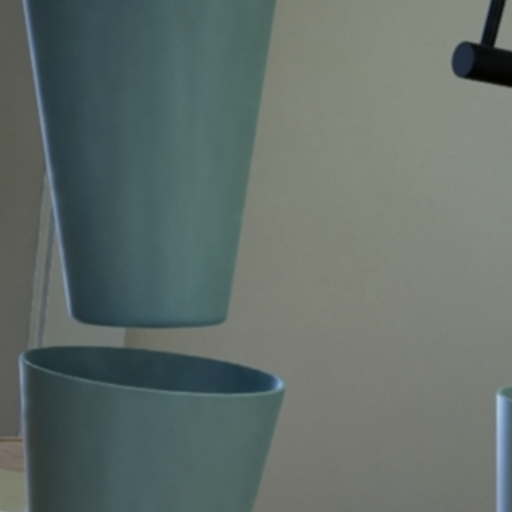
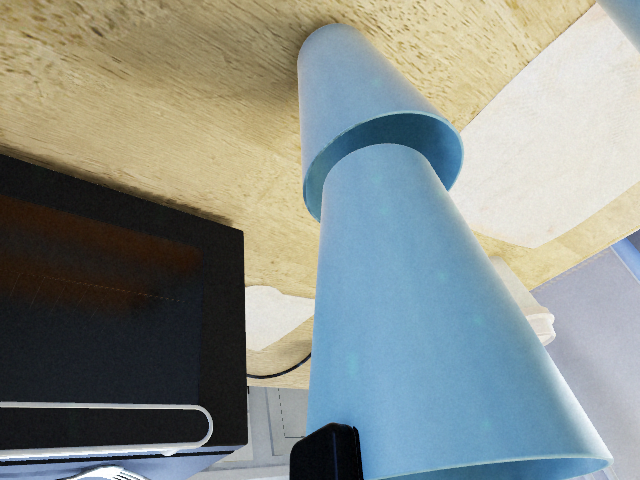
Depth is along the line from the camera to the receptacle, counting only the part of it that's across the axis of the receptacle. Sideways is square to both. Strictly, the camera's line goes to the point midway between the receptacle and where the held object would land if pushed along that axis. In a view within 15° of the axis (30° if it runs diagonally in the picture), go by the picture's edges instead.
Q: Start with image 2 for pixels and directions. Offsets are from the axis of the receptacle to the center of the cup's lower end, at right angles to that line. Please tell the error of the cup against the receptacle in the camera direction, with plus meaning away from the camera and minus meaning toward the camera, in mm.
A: -15.7 mm
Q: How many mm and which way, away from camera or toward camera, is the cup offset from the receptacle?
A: 15.7 mm toward the camera.
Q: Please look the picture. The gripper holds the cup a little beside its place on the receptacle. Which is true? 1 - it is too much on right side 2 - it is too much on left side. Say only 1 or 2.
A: 2
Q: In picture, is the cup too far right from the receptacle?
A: No
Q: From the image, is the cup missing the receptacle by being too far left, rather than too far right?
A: Yes
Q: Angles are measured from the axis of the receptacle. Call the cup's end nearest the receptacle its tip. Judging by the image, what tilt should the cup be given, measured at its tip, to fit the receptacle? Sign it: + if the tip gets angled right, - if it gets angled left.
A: -6°
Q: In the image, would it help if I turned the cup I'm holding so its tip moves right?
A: No
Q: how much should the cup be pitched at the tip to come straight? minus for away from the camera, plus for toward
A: +2°
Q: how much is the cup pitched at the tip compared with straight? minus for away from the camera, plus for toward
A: -2°
